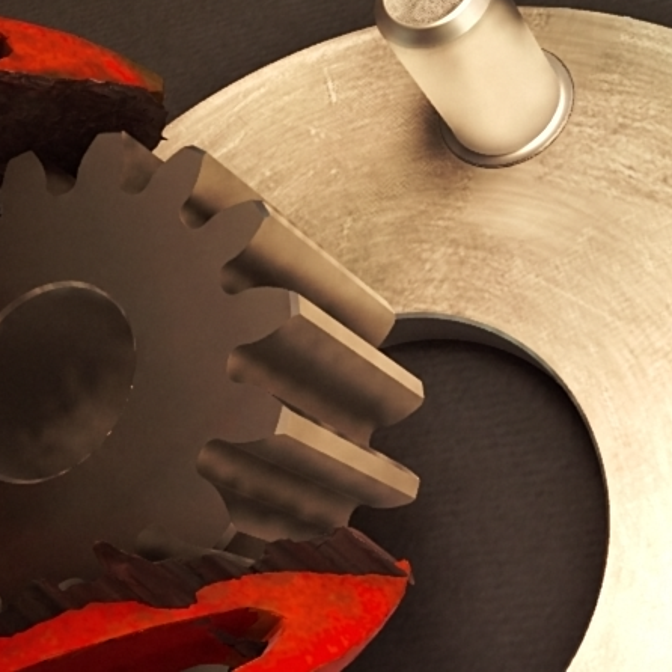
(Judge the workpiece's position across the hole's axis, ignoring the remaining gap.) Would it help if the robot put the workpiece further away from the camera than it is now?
No
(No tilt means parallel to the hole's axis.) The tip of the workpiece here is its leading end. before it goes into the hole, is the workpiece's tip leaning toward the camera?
no
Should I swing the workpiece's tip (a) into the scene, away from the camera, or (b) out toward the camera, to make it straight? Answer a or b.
b
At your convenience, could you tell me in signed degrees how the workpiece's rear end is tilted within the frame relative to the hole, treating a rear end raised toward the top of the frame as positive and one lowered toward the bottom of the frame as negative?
-3°
